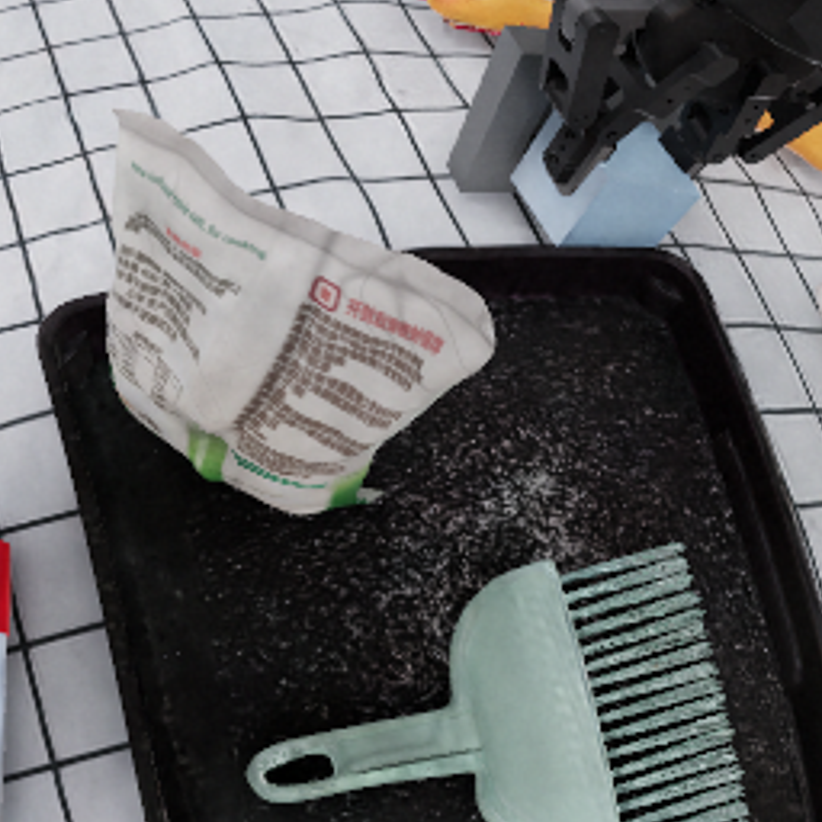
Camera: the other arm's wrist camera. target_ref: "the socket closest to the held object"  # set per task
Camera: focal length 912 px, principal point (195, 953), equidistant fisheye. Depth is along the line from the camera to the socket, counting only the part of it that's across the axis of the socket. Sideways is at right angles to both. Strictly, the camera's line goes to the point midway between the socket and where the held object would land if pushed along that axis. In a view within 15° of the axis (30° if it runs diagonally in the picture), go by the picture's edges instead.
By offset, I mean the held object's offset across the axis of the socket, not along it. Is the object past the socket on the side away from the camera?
Yes
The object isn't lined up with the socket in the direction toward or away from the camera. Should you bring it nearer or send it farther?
Nearer
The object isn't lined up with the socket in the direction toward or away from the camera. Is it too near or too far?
Too far
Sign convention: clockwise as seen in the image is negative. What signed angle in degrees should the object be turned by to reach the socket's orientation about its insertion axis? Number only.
8
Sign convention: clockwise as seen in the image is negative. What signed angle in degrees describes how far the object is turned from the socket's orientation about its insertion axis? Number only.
-8
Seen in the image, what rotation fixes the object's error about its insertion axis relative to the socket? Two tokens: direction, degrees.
anticlockwise 8
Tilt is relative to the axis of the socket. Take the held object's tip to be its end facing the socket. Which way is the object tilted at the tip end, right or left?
Left
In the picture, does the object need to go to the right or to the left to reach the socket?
It needs to go to the right.
